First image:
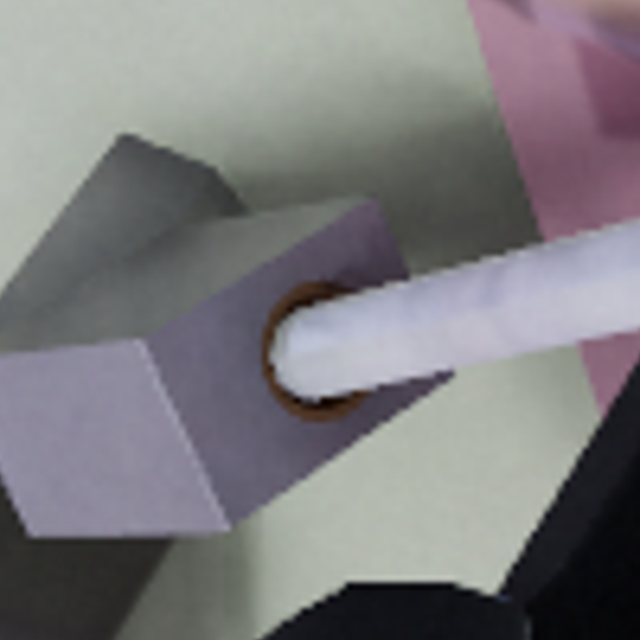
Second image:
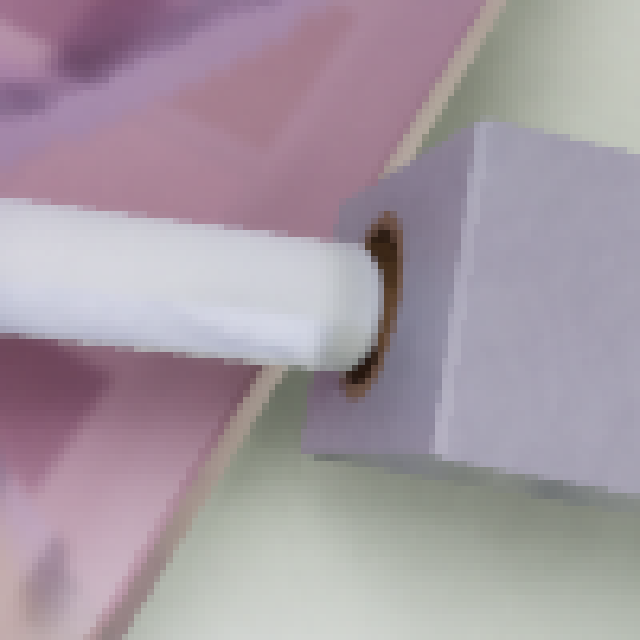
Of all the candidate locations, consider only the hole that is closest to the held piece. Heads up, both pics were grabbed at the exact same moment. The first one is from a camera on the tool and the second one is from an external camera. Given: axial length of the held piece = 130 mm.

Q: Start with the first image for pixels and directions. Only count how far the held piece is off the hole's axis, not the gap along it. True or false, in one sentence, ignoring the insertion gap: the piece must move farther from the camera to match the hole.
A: True, it must move farther from the camera.
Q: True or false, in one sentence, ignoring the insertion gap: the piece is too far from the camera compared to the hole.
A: False, it is not too far from the camera.
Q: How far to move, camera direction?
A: 1.8 mm away from the camera.
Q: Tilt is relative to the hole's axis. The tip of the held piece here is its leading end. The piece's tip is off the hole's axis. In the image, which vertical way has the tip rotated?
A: Down
